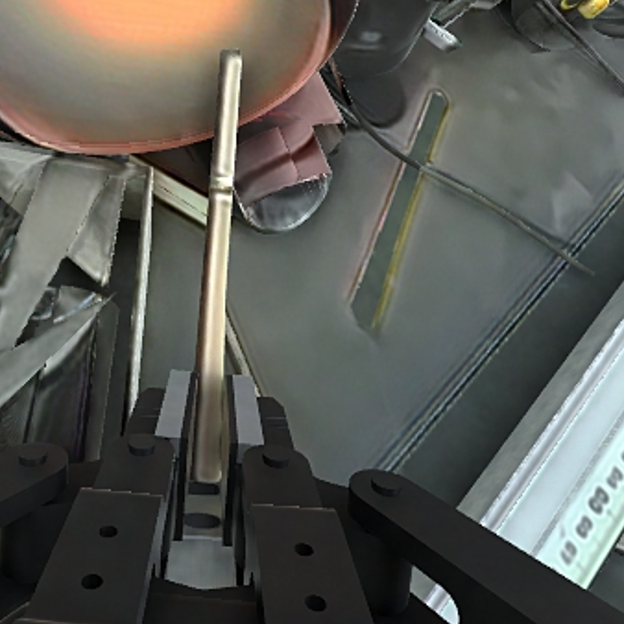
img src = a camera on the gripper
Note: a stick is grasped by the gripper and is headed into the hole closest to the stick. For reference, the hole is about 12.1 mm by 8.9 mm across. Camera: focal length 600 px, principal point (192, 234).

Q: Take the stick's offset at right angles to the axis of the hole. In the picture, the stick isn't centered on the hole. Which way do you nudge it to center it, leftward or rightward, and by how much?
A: Leftward, 2 mm

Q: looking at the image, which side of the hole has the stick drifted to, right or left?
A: right

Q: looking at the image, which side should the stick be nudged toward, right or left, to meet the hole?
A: left

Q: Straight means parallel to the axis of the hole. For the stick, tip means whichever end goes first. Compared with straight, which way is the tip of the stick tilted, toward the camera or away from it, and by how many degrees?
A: Toward the camera, 4°
